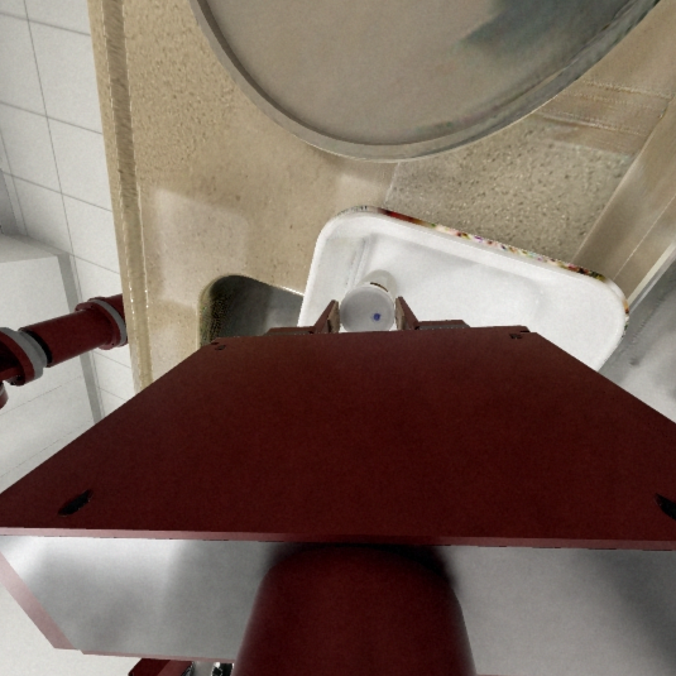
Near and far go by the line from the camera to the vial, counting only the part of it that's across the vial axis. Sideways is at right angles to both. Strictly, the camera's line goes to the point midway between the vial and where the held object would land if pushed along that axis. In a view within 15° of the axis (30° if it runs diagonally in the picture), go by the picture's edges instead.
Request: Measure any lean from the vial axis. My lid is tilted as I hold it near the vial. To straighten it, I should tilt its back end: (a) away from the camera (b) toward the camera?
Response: a
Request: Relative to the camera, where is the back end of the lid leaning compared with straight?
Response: Toward the camera
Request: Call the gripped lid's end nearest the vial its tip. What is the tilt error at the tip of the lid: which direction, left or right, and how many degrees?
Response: Left, 7°
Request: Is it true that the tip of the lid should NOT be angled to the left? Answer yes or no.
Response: yes
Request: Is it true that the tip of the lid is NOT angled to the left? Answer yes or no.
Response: no
